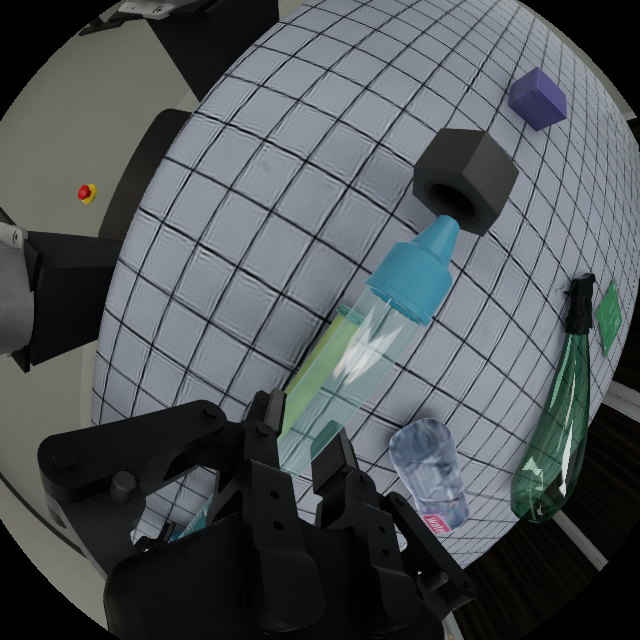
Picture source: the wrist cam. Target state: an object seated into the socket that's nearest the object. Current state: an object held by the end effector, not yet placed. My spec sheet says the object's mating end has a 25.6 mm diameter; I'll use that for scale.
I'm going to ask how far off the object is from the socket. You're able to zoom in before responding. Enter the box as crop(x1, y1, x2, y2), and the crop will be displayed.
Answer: crop(290, 150, 520, 380)
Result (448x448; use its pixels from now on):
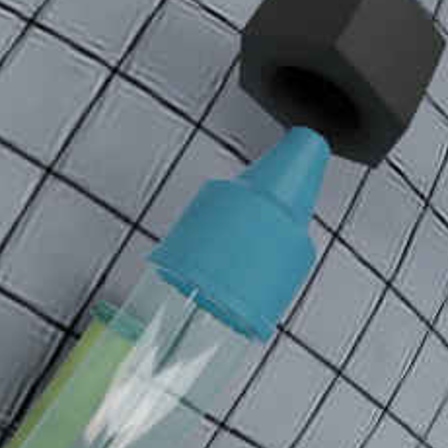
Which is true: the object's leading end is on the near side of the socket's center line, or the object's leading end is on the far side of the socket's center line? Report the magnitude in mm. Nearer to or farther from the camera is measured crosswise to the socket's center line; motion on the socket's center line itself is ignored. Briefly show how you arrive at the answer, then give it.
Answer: Leading end at (311, 140), socket at (314, 103)
Gap along the axis ≈ 14.4 mm
Pushed straight in, it lands at (336, 98)
Its miss has a component of 16.3 px to the near side
Scale that way ≈ 1.95 px/mm
Offset = 16.3 / 1.95 = 8.4 mm
Final answer: 8.4 mm to the near side
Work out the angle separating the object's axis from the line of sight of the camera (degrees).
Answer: 63
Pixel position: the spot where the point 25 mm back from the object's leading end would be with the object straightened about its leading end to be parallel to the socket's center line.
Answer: (260, 222)
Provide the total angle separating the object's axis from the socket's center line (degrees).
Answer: 1
